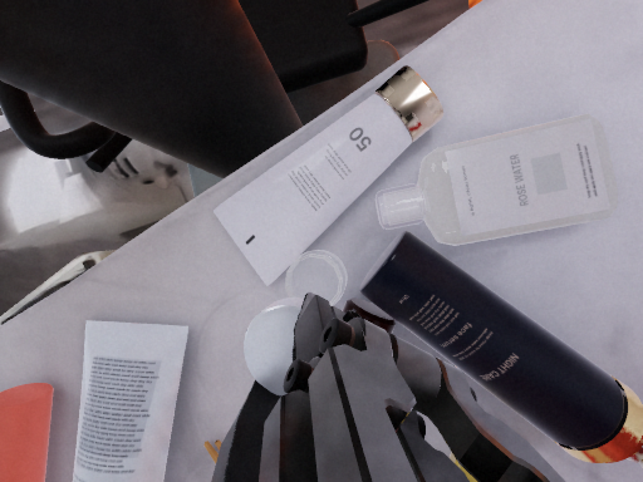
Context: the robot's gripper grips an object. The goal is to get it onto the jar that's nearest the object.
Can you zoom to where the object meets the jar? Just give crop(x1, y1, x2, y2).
crop(200, 230, 390, 420)
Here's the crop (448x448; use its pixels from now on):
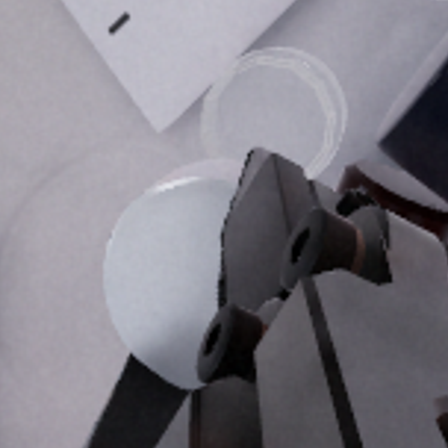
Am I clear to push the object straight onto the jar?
No. Swing the object's tail end 2.4 deg toward the top of the picture, pivoting on its leading end. Shift the object 18.0 mm toward the top of the picture. Then slide it straight on.
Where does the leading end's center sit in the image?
(225, 258)
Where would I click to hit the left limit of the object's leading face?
(130, 251)
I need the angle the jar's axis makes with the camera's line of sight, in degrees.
13.6 deg
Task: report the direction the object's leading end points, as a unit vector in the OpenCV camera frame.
[0.18, -0.04, 0.98]
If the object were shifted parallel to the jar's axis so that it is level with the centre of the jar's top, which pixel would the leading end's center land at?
(263, 202)
